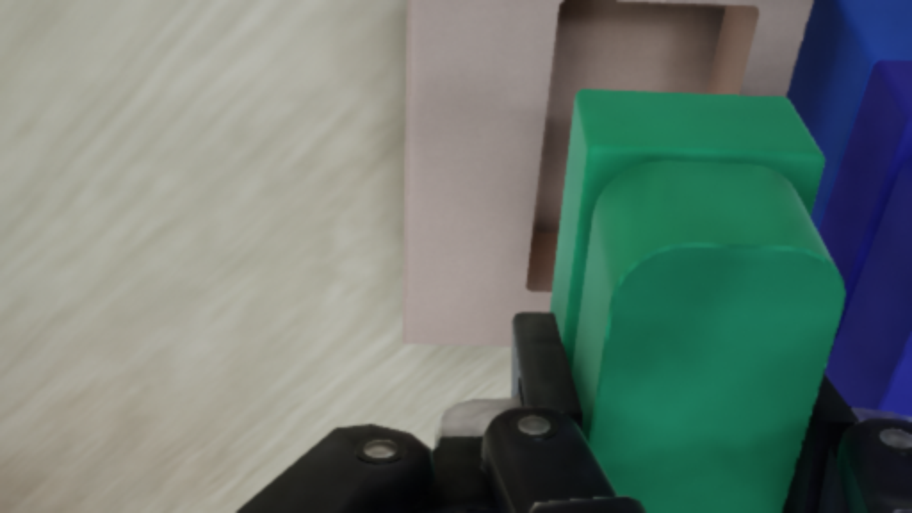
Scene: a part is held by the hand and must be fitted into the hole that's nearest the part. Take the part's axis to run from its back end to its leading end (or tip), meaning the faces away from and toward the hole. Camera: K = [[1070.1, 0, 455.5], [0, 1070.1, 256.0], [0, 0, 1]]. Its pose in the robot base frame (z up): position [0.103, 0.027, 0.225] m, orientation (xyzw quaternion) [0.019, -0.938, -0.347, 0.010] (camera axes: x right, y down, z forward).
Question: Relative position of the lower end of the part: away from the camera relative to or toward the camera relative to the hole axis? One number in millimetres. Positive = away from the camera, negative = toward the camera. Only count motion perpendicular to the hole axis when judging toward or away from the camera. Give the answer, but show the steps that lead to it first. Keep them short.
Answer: Leading end at [652, 271], hole at [631, 163]
Gap along the axis ≈ 29.6 mm
Pushed straight in, it lands at [628, 163]
Its miss has a component of 0.7 px toward the camera
Scale that way ≈ 4.41 px/mm
Offset = 0.7 / 4.41 = 0.2 mm
Answer: -0.2

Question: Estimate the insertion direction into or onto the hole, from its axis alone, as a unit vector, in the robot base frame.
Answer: [0.00, 0.00, -1.00]

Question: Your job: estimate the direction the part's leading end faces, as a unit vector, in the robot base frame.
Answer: [-0.02, 0.12, -0.99]

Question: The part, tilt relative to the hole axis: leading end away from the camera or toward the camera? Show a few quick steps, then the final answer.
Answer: If it were straight, the part would be seen about 43° from end-on
It's seen about 36° from end-on
Its back end leans 43 - 36 = 7° toward the camera, so its leading end points away from the camera
Answer: away

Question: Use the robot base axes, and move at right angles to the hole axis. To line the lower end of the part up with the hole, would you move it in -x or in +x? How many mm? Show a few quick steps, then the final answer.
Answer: Move right ≈ 0.4 mm, along [-0.95, -0.32, 0.00]
Move away from the camera ≈ 0.2 mm, along [-0.32, 0.95, 0.00]
x: 0.4 × -0.95 + 0.2 × -0.32 = -0.4 mm
Answer: -x, 0.4 mm
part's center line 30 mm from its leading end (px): [684, 394]
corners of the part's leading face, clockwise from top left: [574, 87], [792, 96], [715, 421], [537, 414]
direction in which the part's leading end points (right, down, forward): [0.00, -0.55, 0.83]
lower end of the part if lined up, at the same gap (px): [655, 271]
